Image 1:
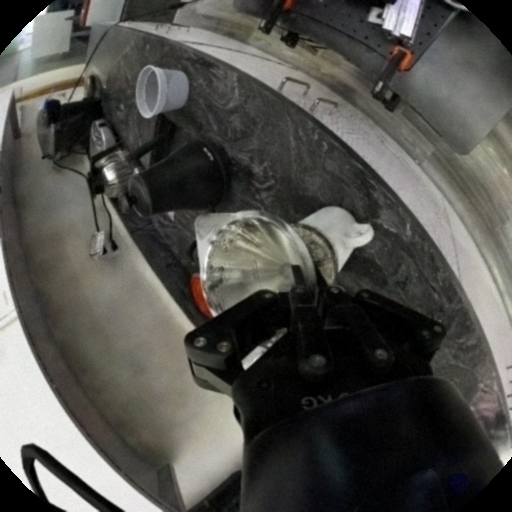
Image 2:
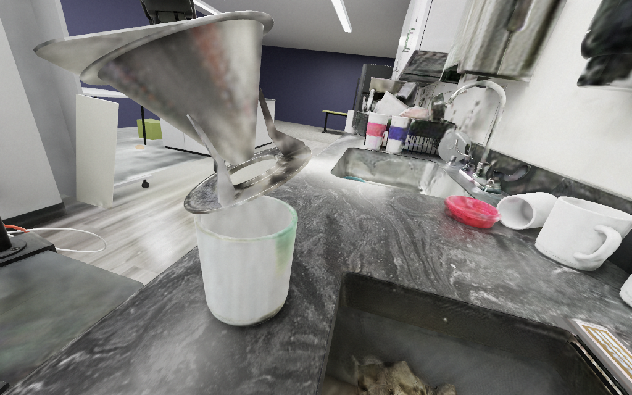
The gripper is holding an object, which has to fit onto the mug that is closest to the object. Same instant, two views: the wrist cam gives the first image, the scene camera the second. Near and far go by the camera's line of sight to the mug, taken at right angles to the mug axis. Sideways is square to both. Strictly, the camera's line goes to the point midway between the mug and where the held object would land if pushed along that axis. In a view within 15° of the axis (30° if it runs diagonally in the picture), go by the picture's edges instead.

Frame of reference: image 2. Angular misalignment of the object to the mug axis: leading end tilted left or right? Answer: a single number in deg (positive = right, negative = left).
26.2
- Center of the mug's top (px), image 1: (308, 255)
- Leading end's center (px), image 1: (292, 269)
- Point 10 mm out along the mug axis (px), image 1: (304, 259)
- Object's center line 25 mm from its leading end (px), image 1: (282, 272)
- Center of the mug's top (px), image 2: (249, 212)
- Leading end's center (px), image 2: (250, 173)
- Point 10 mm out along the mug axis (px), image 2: (249, 201)
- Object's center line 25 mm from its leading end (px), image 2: (234, 143)
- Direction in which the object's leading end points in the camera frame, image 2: [0.31, 0.83, 0.47]
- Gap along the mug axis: 34 mm
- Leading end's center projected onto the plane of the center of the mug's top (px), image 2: (249, 213)
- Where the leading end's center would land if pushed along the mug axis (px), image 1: (307, 255)
